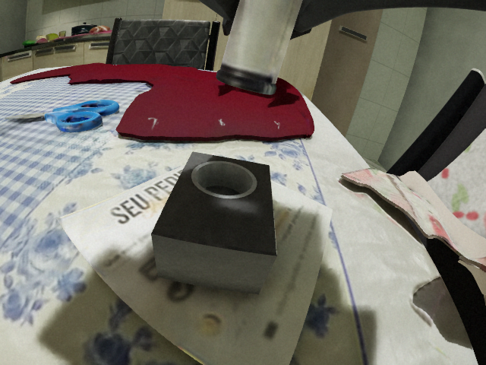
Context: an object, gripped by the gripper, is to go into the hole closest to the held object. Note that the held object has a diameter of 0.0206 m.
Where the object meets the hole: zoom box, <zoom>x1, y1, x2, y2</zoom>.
<zoom>110, 0, 390, 280</zoom>
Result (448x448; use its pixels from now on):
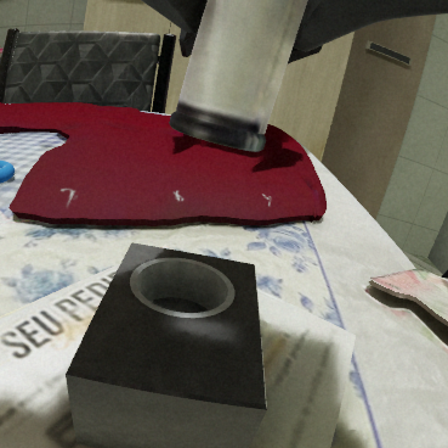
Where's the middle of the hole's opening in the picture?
x=182, y=284
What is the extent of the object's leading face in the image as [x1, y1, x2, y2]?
[168, 124, 262, 152]
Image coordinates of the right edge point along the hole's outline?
x=228, y=291
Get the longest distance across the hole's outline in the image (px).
92
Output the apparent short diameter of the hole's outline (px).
51
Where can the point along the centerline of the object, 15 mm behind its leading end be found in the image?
x=235, y=70
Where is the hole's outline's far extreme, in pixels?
x=186, y=261
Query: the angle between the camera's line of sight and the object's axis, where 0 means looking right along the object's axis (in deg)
83
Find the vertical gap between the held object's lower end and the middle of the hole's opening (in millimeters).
34
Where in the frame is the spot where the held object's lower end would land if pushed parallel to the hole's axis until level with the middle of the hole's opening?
x=191, y=274
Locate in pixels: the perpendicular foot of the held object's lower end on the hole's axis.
x=207, y=140
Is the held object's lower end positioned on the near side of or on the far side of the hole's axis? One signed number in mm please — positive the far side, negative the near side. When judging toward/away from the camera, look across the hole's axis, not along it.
5
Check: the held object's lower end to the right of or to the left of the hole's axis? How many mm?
2 mm right
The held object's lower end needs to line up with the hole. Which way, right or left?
Left
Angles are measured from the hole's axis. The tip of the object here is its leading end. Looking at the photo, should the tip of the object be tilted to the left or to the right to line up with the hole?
To the right.
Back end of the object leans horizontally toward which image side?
Right
